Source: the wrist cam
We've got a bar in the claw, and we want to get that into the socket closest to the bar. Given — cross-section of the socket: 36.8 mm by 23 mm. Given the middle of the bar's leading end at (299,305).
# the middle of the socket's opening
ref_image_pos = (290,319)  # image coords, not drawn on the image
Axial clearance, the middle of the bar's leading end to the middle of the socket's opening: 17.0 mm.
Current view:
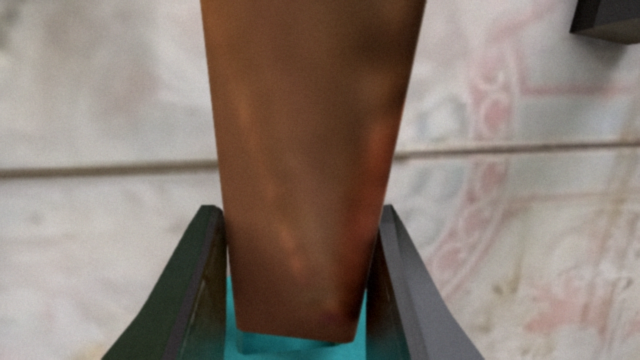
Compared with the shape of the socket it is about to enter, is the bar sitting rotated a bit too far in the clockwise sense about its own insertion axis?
Yes
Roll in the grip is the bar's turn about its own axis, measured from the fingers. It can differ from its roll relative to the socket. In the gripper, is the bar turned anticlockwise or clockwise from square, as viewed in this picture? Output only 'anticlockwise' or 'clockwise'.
clockwise
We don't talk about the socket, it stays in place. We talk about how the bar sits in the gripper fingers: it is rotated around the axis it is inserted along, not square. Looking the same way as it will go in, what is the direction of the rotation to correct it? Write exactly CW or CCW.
CCW
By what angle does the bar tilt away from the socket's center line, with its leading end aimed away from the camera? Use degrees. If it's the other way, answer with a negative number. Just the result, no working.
+1
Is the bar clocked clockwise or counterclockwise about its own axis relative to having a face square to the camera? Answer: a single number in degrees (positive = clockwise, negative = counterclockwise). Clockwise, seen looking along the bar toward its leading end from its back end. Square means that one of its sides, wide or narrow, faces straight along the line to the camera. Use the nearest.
+5
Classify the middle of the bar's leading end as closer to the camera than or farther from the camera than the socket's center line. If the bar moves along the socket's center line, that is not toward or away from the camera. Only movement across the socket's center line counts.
closer
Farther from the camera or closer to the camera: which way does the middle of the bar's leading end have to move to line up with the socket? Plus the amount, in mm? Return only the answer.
farther, 6.6 mm
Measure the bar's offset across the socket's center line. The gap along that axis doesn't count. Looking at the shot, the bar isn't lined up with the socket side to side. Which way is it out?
Right
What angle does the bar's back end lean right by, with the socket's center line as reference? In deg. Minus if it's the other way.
+1
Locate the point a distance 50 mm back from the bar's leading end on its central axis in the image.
(305,171)
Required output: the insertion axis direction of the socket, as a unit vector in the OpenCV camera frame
[-0.05, 0.84, 0.55]
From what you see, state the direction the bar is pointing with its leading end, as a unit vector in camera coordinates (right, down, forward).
[-0.07, 0.83, 0.55]
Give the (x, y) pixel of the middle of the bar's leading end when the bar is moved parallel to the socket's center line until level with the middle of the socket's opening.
(298,336)
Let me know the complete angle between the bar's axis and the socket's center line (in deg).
1°
